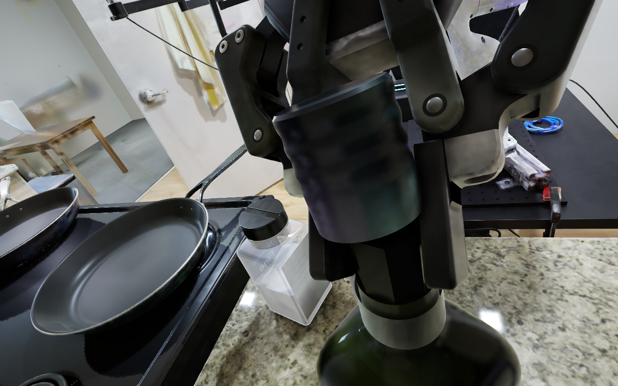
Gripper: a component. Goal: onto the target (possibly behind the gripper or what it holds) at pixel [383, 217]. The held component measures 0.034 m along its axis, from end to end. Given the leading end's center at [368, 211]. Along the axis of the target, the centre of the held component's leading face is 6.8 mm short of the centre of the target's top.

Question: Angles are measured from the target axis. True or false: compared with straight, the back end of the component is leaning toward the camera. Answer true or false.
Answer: false
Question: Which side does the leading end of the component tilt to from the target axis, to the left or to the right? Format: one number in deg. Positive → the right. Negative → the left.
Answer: 6
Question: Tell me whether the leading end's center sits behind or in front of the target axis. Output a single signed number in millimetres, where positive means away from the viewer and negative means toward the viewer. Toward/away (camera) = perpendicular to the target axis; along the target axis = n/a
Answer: -3.8
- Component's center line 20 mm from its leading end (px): [346, 146]
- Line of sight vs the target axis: 49 degrees
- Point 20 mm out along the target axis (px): [373, 162]
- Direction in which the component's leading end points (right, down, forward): [0.35, 0.87, 0.33]
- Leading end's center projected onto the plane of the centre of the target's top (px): [372, 228]
